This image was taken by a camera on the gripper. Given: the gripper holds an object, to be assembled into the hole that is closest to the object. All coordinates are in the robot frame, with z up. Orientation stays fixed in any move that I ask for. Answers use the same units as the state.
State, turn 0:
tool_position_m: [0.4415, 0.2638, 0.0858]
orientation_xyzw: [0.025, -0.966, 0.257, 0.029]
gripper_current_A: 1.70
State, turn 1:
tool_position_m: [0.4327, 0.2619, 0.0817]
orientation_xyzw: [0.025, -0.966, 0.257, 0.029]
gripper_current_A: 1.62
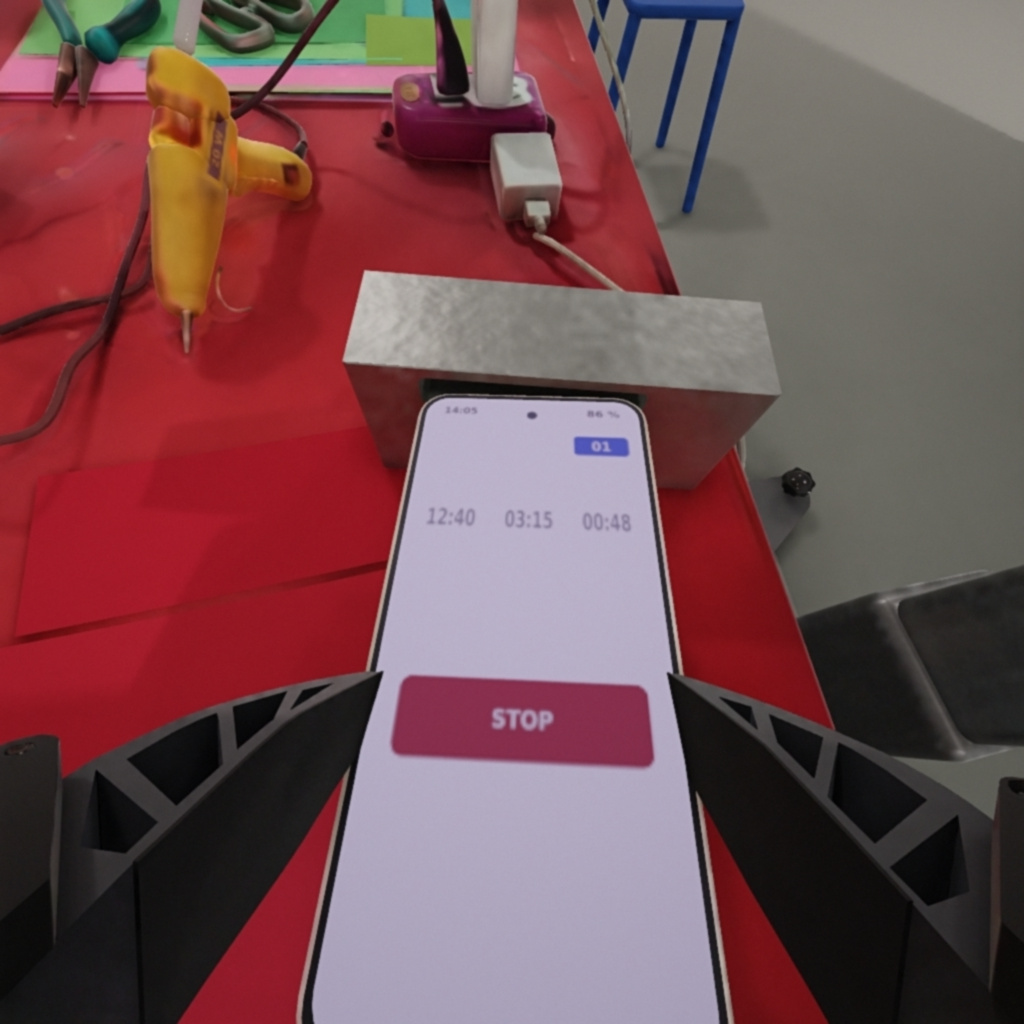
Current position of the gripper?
[0.4327, 0.2619, 0.0817]
